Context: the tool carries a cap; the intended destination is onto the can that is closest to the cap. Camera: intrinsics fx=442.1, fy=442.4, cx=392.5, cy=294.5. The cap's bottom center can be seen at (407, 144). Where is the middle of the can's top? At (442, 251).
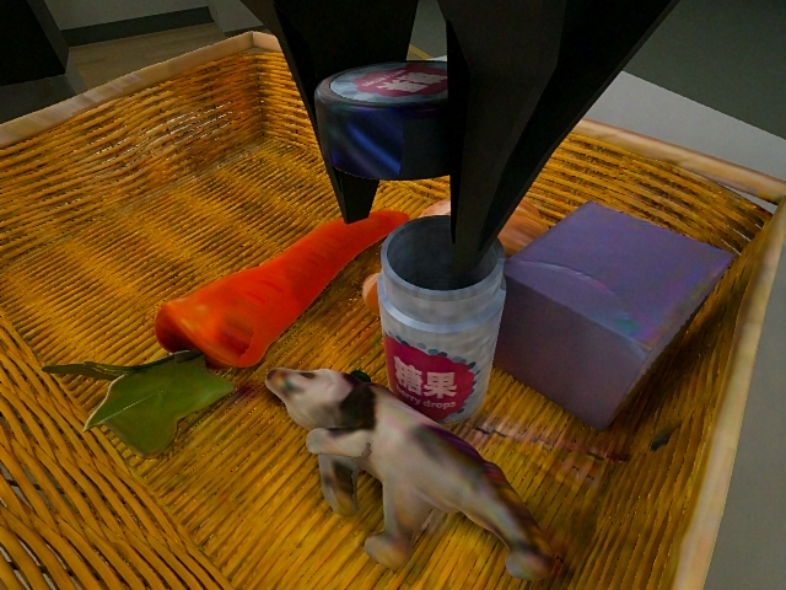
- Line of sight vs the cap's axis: 69°
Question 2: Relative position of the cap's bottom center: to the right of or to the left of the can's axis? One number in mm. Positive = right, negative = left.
-10.5
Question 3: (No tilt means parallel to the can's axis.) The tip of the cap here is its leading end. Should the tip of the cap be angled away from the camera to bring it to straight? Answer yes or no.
yes
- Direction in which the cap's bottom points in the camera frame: [0.05, 0.77, 0.63]
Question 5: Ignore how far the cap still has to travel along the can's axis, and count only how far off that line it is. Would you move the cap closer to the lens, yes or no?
Yes
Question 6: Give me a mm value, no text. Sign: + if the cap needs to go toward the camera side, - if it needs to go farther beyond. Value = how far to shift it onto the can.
9.6
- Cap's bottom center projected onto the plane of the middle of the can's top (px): (410, 233)
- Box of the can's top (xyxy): [381, 215, 504, 295]
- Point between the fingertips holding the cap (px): (408, 243)
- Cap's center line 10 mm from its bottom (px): (406, 108)
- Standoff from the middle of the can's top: 32.3 mm
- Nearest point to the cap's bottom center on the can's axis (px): (445, 160)
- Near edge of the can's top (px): (443, 296)
